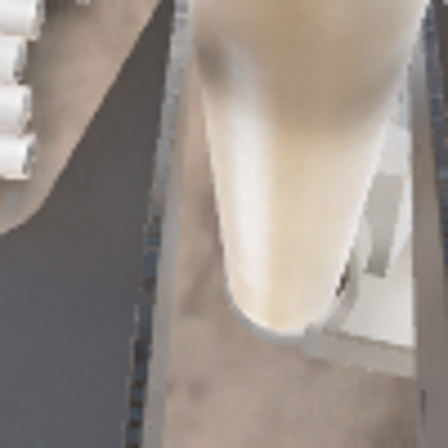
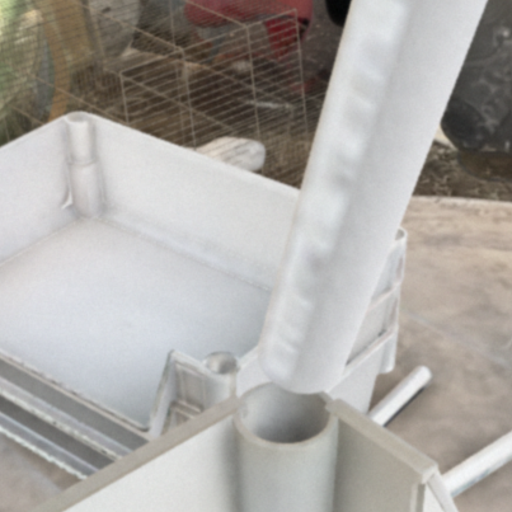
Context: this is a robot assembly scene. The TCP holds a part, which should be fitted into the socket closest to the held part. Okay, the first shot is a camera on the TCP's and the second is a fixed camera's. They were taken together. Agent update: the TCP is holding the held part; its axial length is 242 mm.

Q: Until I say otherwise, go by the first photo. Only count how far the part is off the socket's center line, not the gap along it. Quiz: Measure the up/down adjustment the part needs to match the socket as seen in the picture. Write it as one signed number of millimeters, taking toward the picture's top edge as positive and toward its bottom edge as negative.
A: -3 mm
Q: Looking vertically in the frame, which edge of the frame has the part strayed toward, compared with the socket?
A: The top edge
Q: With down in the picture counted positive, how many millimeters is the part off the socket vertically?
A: -3 mm
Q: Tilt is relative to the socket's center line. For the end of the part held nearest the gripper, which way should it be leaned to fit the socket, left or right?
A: left
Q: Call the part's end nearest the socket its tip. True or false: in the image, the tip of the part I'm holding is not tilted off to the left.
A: False
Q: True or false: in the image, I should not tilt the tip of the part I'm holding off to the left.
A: True
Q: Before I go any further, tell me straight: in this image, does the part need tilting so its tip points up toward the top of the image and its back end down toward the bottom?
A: Yes
